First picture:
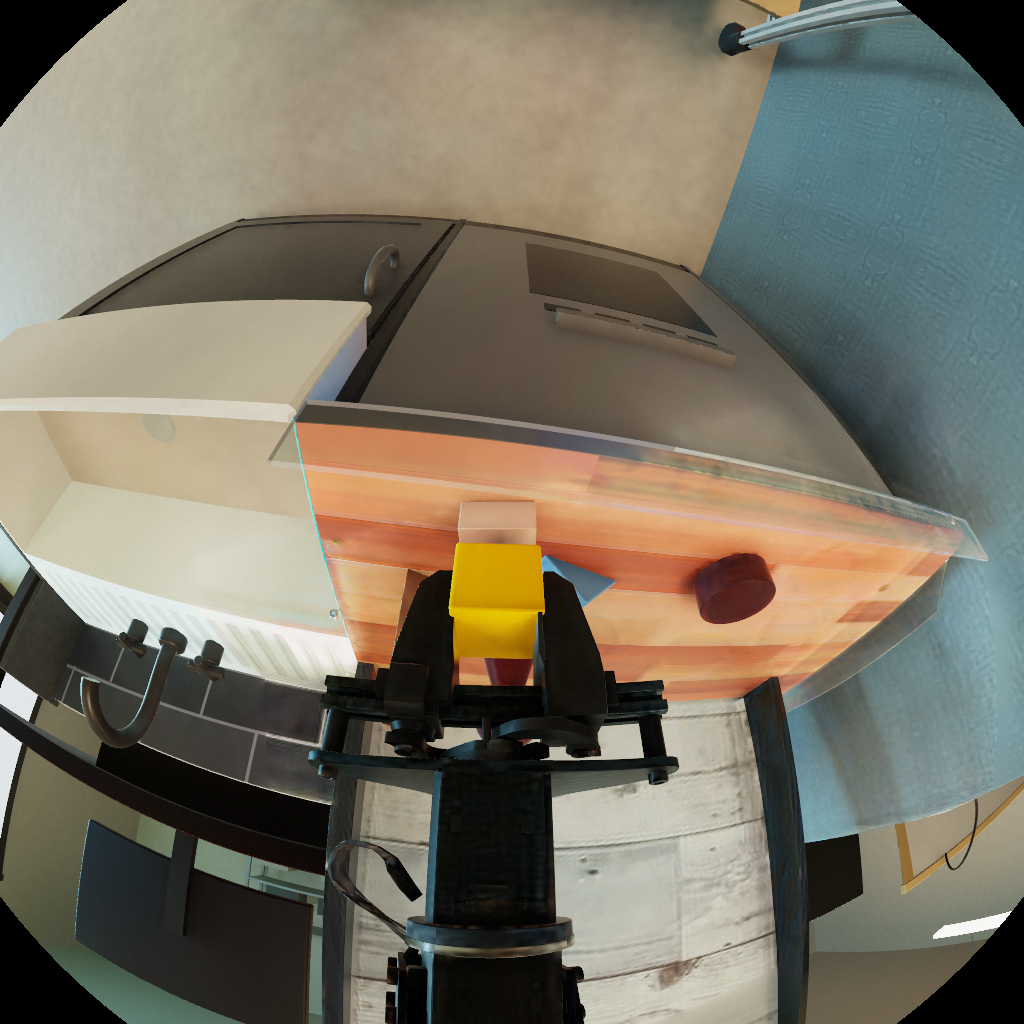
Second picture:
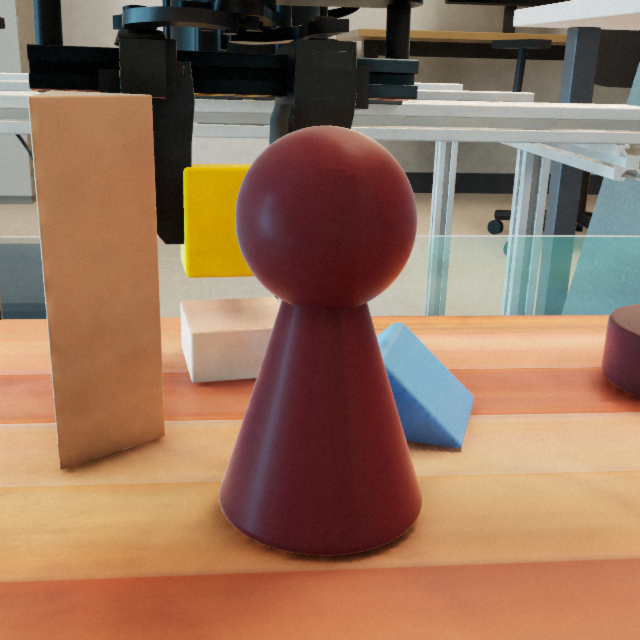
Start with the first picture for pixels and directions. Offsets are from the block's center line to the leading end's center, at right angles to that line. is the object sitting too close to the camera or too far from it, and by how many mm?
too close to the camera, 4.9 mm

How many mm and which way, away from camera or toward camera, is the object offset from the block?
4.9 mm toward the camera.

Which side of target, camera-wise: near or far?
Near.

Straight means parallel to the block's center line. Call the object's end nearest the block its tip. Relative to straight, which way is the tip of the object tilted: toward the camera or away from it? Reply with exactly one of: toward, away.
away

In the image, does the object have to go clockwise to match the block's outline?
No.

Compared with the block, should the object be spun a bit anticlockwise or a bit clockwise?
anticlockwise
